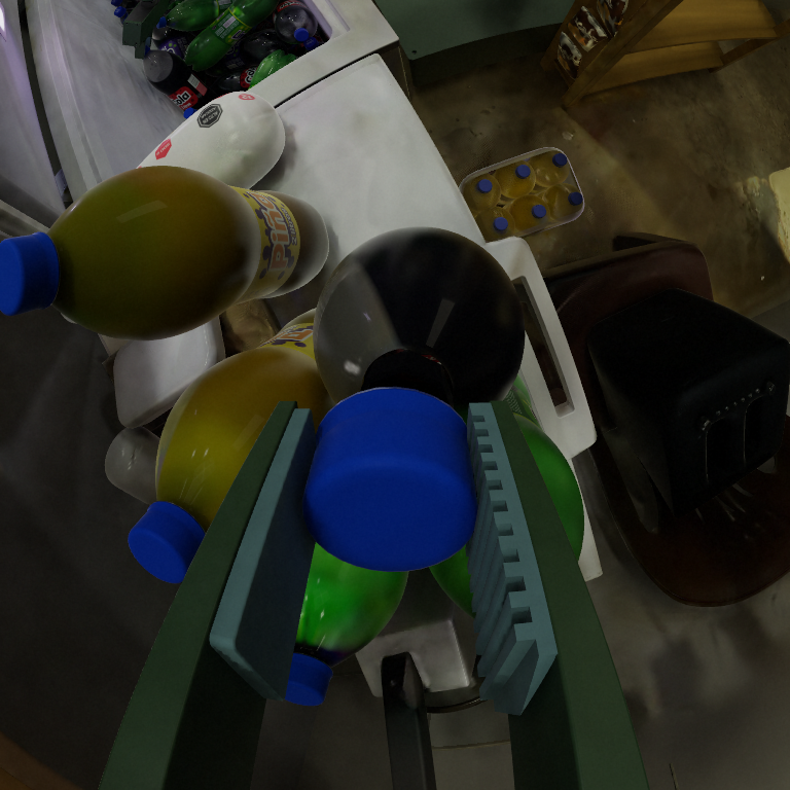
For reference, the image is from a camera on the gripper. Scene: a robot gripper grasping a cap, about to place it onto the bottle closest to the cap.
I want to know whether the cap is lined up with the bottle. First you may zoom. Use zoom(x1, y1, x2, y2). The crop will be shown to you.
zoom(280, 330, 530, 580)
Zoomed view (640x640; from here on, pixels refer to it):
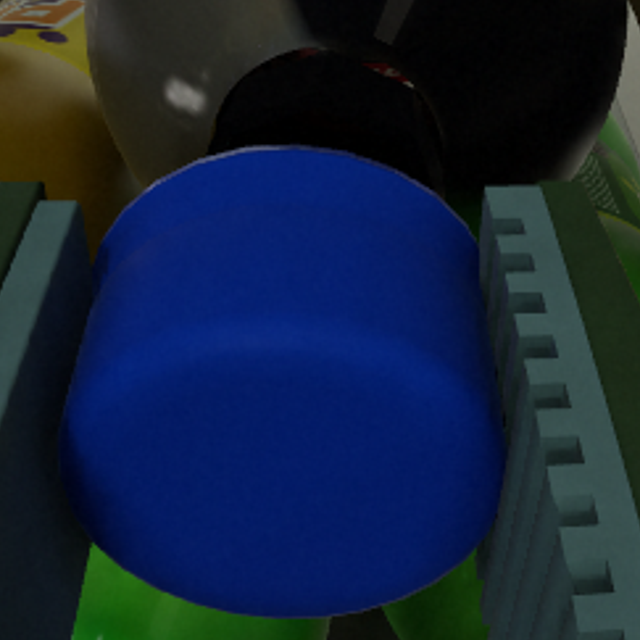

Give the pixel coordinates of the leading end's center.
[290, 321]

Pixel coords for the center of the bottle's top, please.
[312, 219]

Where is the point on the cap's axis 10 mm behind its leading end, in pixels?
[285, 413]

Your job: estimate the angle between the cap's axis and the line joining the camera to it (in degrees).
40

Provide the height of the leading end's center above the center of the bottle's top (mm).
19.1

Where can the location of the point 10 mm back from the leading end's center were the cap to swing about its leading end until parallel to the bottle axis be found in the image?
[275, 394]

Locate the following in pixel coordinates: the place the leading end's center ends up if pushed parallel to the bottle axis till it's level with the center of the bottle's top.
[312, 219]

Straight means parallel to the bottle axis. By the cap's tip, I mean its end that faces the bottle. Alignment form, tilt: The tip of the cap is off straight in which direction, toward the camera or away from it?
The tip is off straight by 9° toward the camera.

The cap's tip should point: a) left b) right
b

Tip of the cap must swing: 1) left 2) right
2
